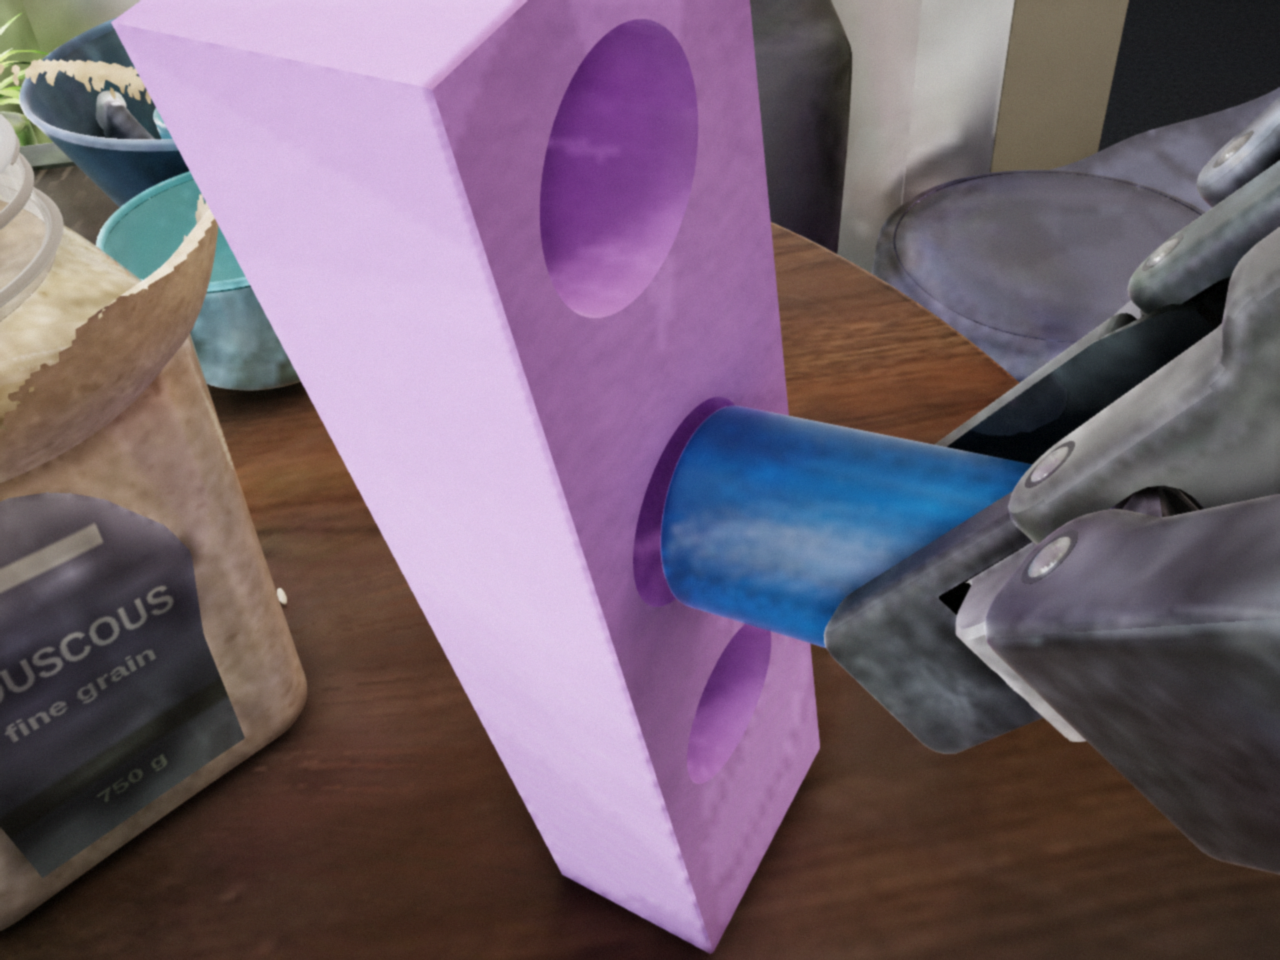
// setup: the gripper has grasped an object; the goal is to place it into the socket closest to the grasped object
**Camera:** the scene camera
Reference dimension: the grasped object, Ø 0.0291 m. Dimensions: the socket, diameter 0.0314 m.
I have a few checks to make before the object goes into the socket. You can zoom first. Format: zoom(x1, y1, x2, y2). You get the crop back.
zoom(550, 290, 950, 690)
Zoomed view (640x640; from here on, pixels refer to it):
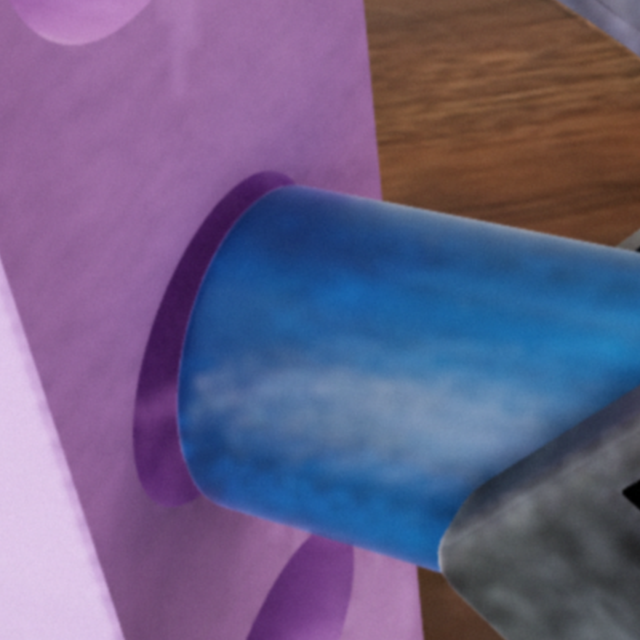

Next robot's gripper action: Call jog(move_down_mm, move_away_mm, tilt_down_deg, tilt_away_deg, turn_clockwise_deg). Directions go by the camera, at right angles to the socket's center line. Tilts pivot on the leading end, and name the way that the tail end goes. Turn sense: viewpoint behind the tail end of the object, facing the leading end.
jog(0.6, 0.0, 5, 4, 0)

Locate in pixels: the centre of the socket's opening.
(226, 340)

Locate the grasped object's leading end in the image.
(258, 344)

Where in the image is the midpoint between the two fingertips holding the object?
(597, 486)

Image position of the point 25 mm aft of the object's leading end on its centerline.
(525, 411)

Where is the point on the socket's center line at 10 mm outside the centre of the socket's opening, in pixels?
(327, 376)

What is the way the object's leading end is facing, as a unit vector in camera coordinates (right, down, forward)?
[-0.84, -0.21, 0.50]

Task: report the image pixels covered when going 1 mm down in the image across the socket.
11.3

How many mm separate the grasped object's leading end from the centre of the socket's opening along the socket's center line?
3 mm

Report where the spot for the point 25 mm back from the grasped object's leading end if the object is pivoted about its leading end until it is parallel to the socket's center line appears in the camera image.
(524, 438)

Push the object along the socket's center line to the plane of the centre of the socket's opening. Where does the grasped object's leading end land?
(228, 334)
